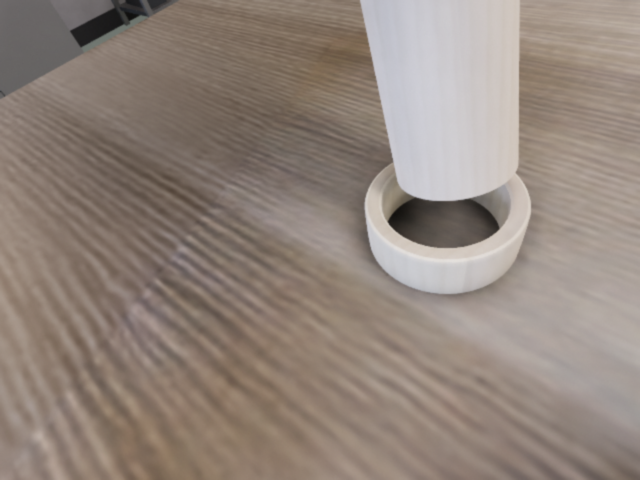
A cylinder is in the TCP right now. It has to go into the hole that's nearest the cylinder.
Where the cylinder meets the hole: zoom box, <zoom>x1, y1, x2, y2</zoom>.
<zoom>240, 0, 590, 350</zoom>
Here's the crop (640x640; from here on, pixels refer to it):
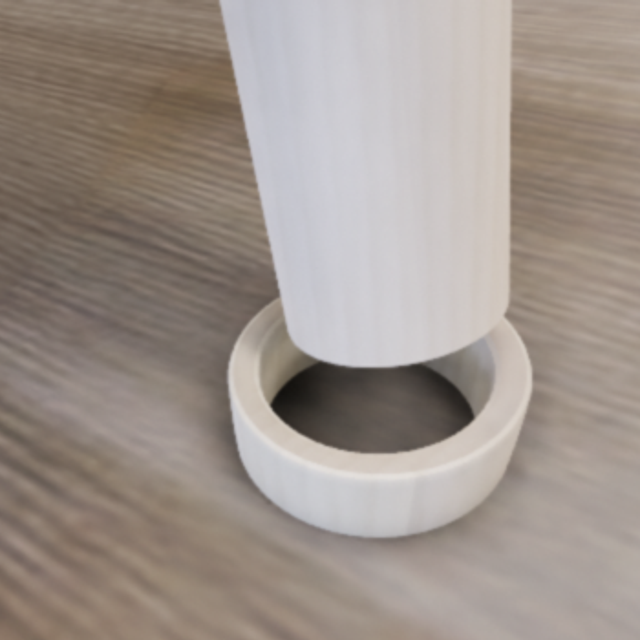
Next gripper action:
Swing the cylinder's tail end 9.1° to the right and 11.0° toward the viewer, pivoting on its leading end. Shift the cylinder 0.0021 m to the left and 0.0058 m toward the viewer. Then push it straight in.
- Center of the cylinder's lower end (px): (392, 307)
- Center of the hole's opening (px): (371, 361)
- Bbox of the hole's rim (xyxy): [256, 286, 498, 452]
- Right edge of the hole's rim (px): (499, 367)
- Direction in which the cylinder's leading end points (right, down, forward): [0.29, 0.76, 0.58]
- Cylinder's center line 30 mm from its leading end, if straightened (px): (412, 103)
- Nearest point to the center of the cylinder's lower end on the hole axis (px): (373, 335)
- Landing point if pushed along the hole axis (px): (389, 334)
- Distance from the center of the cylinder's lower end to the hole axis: 0.0062 m
